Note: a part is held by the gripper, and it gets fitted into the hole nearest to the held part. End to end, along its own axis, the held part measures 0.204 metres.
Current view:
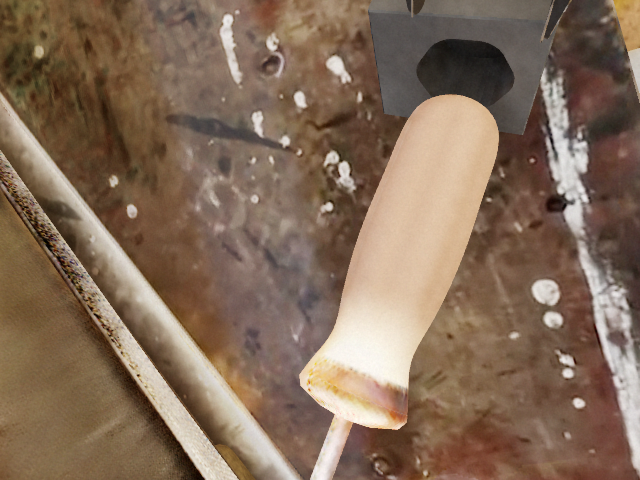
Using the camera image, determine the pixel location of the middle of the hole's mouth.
(463, 76)

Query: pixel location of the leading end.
(458, 113)

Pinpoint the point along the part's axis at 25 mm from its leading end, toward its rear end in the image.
(435, 175)

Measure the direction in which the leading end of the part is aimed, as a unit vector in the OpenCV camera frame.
[0.38, -0.89, 0.25]

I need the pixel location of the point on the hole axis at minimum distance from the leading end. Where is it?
(452, 108)

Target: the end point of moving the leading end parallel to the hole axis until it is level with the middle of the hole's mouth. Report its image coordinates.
(469, 81)

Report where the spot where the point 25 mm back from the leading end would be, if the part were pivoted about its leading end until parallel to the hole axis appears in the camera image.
(438, 174)

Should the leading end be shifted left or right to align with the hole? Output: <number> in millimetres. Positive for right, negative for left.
-2.4

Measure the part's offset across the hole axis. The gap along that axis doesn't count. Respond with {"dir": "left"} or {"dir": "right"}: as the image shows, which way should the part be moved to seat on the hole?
{"dir": "left"}

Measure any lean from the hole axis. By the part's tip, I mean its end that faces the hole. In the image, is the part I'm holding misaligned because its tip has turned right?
Yes

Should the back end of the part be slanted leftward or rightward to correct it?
It should be slanted rightward.

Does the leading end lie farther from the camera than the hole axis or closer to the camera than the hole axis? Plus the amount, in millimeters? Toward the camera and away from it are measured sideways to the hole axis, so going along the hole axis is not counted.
1.7 mm farther

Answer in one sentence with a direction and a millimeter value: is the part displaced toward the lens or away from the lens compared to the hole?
It is displaced 1.7 mm away from the lens.

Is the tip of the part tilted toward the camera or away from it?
toward

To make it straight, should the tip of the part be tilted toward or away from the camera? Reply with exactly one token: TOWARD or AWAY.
AWAY
